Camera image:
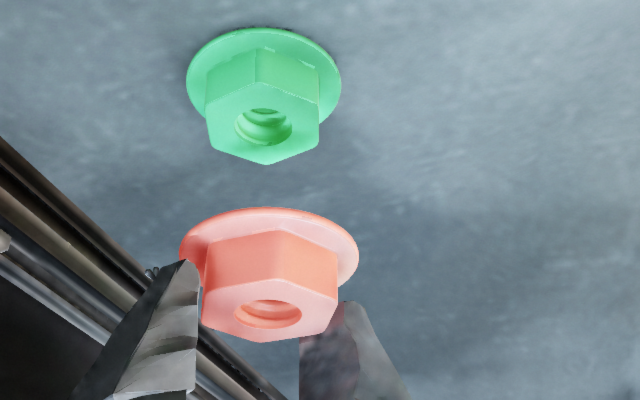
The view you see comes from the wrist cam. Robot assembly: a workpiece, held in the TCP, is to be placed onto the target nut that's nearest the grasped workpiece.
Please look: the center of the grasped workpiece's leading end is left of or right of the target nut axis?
right
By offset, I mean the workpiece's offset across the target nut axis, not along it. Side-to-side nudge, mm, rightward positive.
-2.1 mm
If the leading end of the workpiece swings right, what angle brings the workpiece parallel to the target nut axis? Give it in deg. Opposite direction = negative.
0
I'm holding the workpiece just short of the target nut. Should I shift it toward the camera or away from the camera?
I should shift it toward the camera.
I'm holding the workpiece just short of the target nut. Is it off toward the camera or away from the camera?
It's off away from the camera.
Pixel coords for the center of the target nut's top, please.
(262, 128)
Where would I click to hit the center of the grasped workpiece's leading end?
(269, 254)
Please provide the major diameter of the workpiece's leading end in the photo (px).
178 px
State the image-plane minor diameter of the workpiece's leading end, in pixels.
91 px
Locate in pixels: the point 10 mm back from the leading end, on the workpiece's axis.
(268, 301)
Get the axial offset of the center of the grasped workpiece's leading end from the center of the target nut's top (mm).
29.4 mm
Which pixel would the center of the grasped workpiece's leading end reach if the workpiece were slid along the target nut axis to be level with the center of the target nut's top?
(272, 137)
